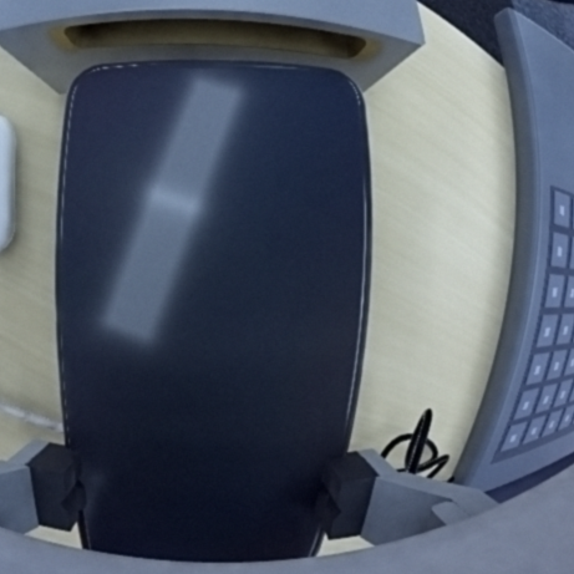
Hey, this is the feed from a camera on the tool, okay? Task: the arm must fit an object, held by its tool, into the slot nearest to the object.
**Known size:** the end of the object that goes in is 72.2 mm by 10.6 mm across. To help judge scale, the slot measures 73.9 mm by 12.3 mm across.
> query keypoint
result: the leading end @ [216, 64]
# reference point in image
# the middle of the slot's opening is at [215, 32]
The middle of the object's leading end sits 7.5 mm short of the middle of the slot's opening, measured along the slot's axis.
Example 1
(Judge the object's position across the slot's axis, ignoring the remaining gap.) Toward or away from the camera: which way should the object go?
Toward the camera

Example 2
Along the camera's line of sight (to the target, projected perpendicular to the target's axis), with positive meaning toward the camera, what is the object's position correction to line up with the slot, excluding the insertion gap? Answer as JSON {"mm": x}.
{"mm": 3.6}

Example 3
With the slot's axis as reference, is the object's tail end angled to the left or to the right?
right

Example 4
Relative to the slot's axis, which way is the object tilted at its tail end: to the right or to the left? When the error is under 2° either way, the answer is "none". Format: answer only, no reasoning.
none

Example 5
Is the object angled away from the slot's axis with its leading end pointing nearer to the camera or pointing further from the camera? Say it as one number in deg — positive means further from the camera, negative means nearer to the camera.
5
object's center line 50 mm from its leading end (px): [214, 273]
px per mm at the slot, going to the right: 4.2
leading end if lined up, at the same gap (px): [215, 58]
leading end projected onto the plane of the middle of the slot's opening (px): [216, 39]
